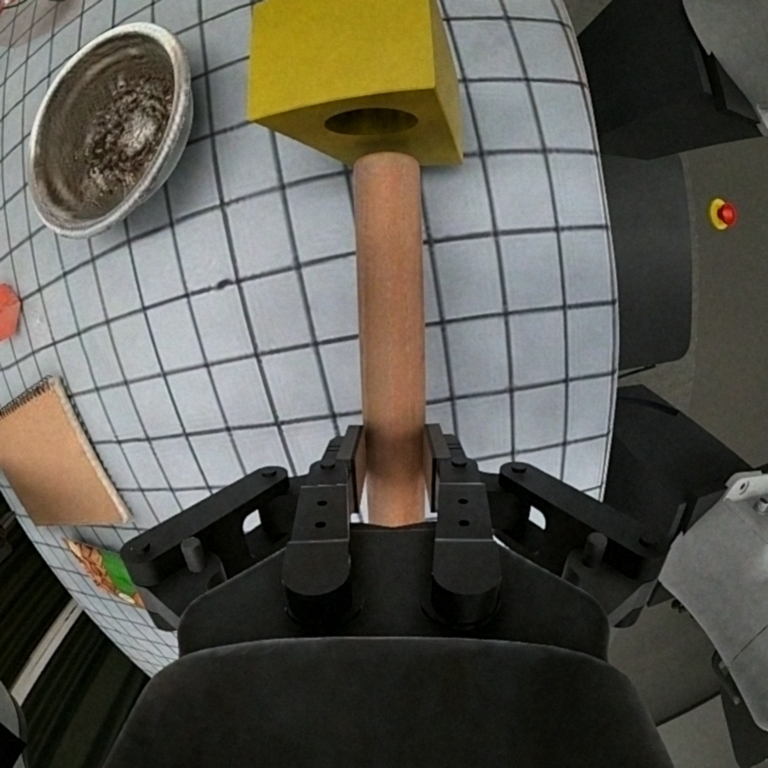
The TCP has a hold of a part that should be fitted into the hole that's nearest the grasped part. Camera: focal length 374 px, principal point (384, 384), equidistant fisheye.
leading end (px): (385, 160)
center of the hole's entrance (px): (370, 122)
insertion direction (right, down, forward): [-0.03, -0.94, -0.35]
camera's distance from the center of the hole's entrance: 14.1 cm
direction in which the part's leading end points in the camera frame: [-0.03, -0.98, -0.22]
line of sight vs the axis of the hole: 71°
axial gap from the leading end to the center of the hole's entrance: 8 mm
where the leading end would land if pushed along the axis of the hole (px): (385, 142)
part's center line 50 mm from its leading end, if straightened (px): (388, 275)
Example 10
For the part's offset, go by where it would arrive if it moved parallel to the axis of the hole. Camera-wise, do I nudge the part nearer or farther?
nearer
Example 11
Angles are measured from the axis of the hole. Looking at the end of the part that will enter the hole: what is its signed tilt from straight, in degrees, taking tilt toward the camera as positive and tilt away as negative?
-8°
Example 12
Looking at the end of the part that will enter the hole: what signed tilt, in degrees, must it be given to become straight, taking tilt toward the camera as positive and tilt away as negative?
8°
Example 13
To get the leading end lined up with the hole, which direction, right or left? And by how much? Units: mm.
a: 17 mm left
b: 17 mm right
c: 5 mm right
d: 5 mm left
d
